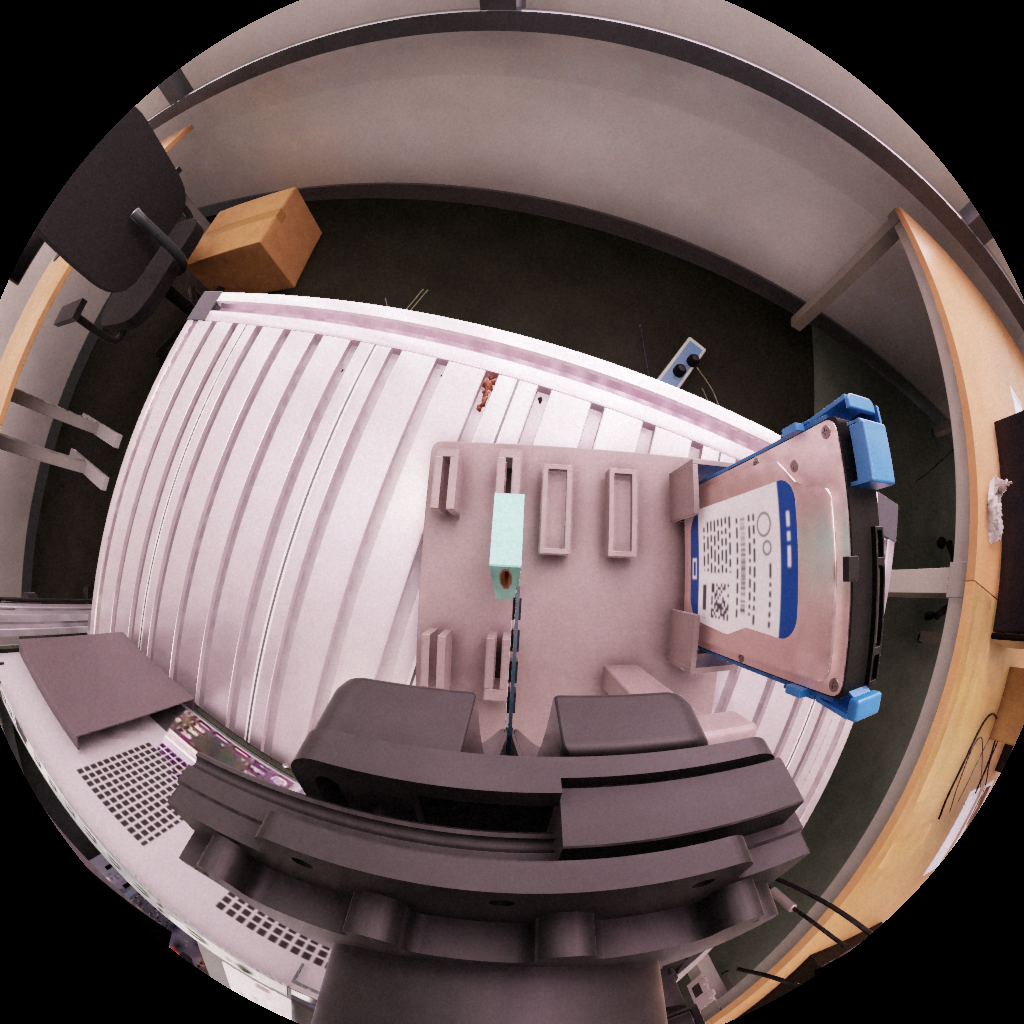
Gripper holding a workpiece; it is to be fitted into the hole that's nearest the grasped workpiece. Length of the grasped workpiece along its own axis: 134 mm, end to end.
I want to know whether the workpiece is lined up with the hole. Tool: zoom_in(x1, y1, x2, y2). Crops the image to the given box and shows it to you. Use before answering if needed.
zoom_in(360, 520, 620, 780)
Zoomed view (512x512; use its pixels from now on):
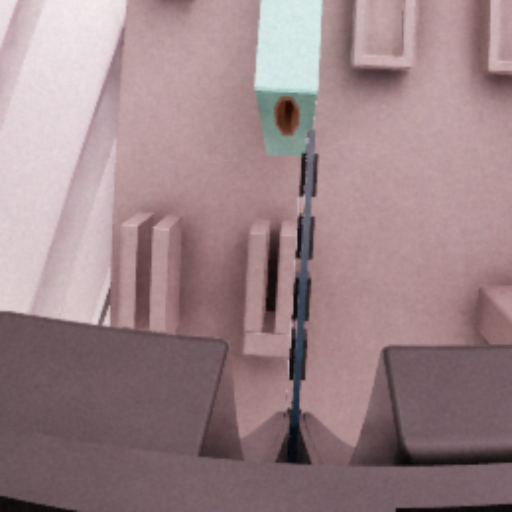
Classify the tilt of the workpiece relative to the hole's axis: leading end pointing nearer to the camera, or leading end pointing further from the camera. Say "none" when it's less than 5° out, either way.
nearer
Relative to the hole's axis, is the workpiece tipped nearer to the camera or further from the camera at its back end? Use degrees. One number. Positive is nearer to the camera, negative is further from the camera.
-8
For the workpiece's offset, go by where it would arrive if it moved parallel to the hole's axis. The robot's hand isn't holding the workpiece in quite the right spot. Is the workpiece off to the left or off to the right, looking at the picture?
It's off to the right.
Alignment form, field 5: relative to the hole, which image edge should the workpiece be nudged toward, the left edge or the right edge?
Left edge
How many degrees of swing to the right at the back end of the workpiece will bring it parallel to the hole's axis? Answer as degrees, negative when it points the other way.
0
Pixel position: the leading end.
[310, 134]
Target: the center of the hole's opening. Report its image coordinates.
[287, 118]
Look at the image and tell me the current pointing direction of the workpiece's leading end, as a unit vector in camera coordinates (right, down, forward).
[0.06, -0.97, 0.26]
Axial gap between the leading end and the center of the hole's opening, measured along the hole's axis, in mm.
3 mm
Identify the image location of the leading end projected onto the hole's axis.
[286, 132]
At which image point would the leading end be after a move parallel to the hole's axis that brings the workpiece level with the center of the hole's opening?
[311, 120]
